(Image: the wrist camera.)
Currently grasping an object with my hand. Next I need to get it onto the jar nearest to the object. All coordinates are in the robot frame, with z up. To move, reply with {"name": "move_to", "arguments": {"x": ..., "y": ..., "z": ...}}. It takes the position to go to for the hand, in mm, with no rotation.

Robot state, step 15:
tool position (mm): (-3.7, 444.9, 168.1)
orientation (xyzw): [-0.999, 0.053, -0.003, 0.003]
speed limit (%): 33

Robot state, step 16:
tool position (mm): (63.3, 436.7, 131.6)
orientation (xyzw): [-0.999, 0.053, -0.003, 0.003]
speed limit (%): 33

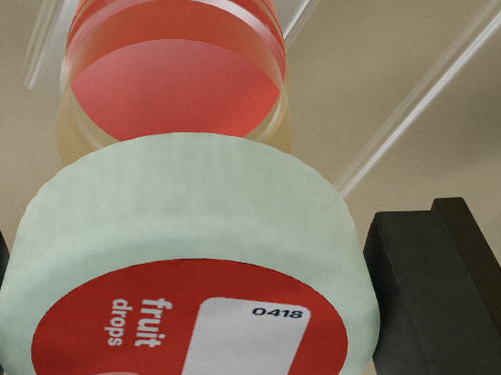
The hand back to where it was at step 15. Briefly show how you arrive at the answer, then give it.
Now at (63.3, 436.7, 131.6)
Move by (-67.0, 8.2, 36.5)
x: 63.3 - 67.0 = -3.7
y: 436.7 + 8.2 = 444.9
z: 131.6 + 36.5 = 168.1
So: {"name": "move_to", "arguments": {"x": -3.7, "y": 444.9, "z": 168.1}}
